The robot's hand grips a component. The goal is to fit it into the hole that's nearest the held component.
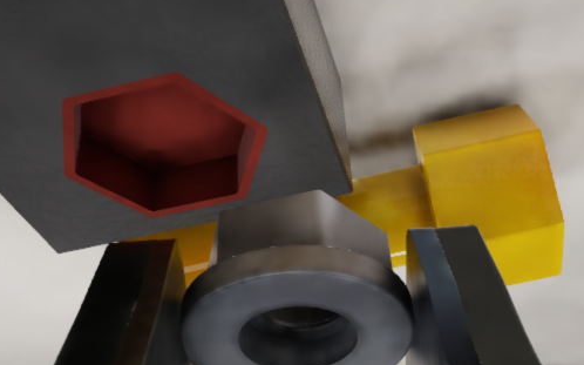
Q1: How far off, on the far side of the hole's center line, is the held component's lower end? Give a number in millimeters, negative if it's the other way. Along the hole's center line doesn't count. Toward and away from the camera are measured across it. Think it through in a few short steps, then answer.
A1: Leading end at (294, 250), hole at (162, 152)
Gap along the axis ≈ 17.8 mm
Pushed straight in, it lands at (287, 131)
Its miss has a component of 22.7 px toward the camera
Scale that way ≈ 5.3 px/mm
Offset = 22.7 / 5.3 = 4.3 mm
Answer: -4.3
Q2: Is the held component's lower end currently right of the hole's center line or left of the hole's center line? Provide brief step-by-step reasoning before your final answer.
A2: Leading end at (294, 250), hole at (162, 152)
Gap along the axis ≈ 17.8 mm
Pushed straight in, it lands at (287, 131)
Its miss has a component of 125.0 px right
Scale that way ≈ 8.02 px/mm
Offset = 125.0 / 8.02 = 15.6 mm
Answer: right
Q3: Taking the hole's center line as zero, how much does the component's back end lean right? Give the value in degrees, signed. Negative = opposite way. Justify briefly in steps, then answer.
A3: Leading end at (294, 250)
10 mm back along its center line: (297, 326)
If it were straight, that would be at (298, 330)
The difference has a component of 2.1 px left
At about 9.61 px/mm, that's 2.1 / 9.61 = 0.2 mm
Its back end leans asin(0.2 / 10) = 1° that way, so its leading end points right
Answer: -1
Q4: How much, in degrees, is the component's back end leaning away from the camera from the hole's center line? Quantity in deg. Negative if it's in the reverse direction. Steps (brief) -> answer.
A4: If it were straight, the component would be seen about 56° from end-on
It's seen about 51° from end-on
Its back end leans 56 - 51 = 5° toward the camera, so its leading end points away from the camera
Answer: -5
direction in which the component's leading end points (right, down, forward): [-0.06, -0.75, 0.66]
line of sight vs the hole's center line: 49 degrees
